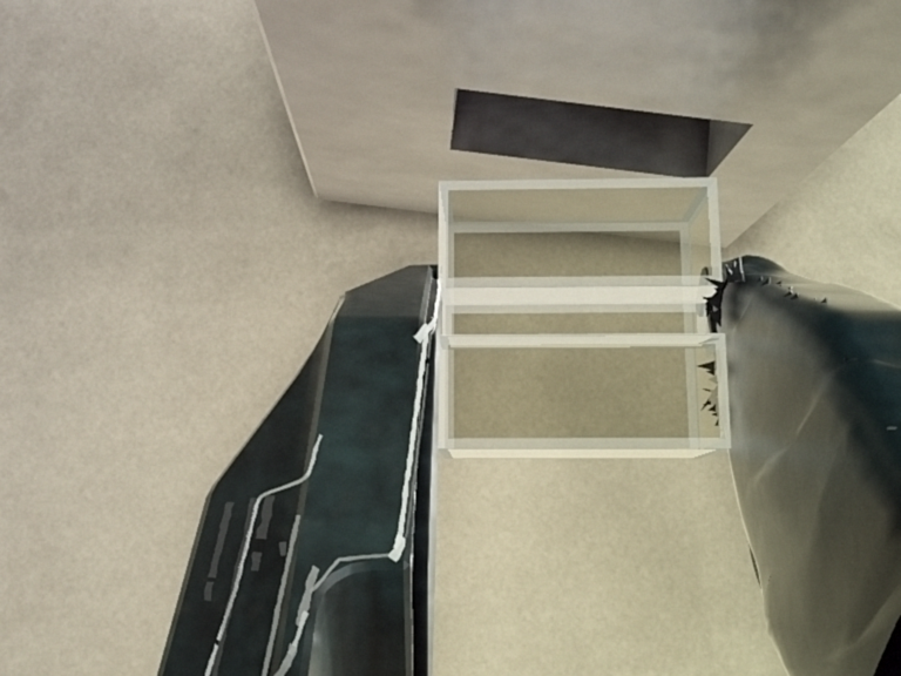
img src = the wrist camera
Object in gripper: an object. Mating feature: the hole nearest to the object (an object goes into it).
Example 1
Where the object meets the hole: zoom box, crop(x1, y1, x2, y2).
crop(330, 0, 890, 560)
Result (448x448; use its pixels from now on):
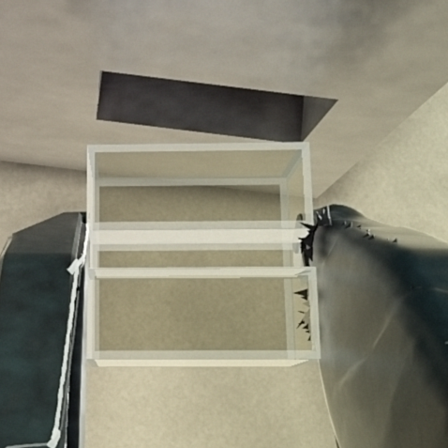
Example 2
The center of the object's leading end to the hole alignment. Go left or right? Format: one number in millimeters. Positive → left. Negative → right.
-1
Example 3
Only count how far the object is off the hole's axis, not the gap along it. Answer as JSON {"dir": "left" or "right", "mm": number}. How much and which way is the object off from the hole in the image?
{"dir": "left", "mm": 1}
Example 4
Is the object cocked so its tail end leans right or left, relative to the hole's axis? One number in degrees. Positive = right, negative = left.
6
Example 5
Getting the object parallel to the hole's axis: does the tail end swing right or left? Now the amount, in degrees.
Left, 6°
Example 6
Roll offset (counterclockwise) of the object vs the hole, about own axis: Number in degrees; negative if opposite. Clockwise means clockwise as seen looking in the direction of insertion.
4
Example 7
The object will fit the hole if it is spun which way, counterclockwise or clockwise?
clockwise
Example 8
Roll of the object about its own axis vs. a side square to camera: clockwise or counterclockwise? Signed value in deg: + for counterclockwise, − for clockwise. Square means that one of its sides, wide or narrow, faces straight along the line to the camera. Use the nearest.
-5
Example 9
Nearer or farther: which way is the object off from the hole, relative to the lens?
Farther
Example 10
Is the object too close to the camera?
No.
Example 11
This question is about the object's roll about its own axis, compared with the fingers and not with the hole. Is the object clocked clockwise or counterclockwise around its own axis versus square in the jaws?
Counterclockwise
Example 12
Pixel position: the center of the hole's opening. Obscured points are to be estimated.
(208, 110)
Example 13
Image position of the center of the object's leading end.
(192, 162)
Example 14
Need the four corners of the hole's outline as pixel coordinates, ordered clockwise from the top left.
(99, 70), (338, 99), (300, 144), (95, 119)
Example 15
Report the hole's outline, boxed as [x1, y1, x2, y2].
[95, 70, 338, 144]
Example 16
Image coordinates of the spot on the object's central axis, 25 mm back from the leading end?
(196, 341)
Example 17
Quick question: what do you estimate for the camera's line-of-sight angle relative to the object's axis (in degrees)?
71°
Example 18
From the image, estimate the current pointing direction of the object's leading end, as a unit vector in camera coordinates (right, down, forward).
[0.00, -0.98, 0.19]
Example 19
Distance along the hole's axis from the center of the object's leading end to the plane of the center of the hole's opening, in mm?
6 mm
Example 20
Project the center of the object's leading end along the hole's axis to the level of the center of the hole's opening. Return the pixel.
(197, 120)
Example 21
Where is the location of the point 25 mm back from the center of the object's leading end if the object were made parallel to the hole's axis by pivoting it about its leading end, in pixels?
(175, 340)
